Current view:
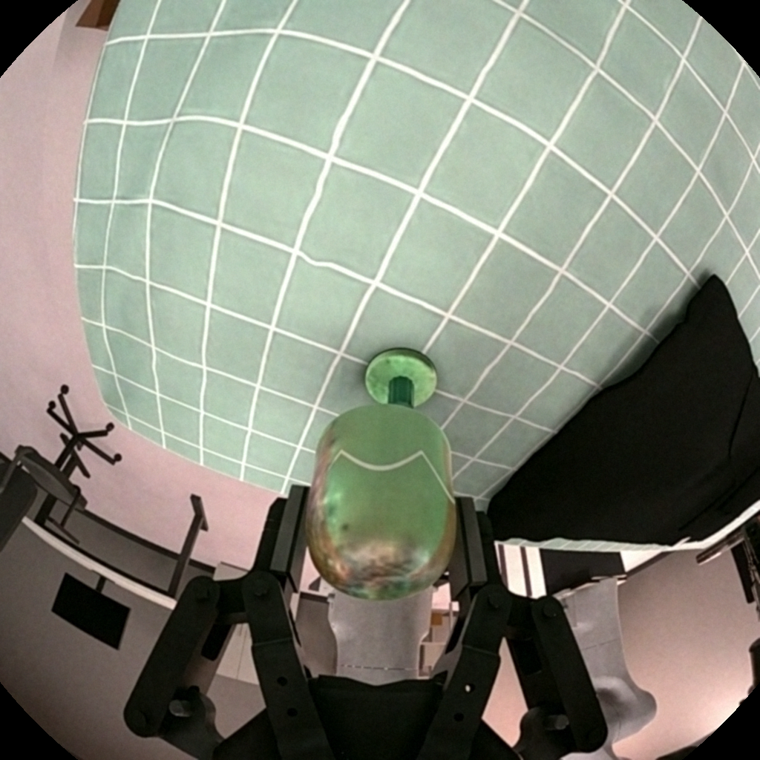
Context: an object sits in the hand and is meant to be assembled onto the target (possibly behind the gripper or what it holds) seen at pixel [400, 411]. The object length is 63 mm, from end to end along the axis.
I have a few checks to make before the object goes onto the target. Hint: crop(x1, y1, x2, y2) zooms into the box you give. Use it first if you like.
crop(280, 370, 470, 560)
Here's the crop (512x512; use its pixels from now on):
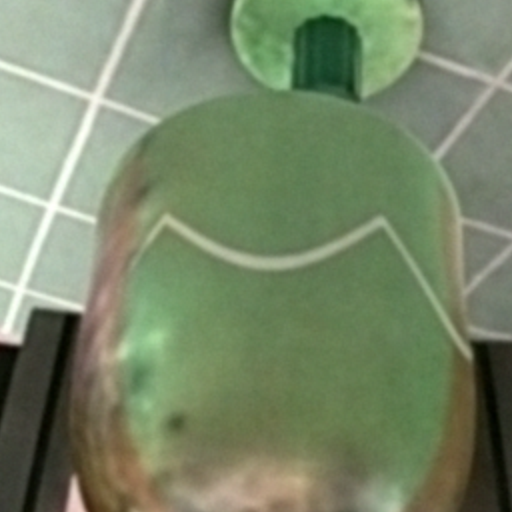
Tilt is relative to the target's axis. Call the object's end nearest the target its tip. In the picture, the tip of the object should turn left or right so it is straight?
right
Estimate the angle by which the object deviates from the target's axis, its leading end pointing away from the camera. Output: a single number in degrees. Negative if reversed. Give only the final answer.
13
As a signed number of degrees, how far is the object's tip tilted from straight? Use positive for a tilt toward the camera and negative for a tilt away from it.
-13°
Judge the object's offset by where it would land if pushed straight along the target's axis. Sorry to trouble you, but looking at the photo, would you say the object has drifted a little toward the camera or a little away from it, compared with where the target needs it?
away
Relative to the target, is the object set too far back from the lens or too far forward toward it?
Too far back from the lens, 4 mm.
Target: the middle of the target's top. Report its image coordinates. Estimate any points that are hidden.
(324, 109)
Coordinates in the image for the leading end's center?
(278, 242)
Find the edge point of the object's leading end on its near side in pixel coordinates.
(281, 85)
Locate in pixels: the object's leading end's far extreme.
(274, 363)
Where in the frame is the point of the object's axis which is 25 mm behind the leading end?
(275, 353)
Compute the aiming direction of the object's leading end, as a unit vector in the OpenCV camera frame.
[0.02, -0.45, 0.89]
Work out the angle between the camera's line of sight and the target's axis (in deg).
45
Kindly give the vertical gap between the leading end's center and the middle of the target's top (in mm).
27
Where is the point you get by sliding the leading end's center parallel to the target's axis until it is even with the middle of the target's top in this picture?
(286, 124)
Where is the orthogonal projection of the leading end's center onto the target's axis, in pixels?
(320, 229)
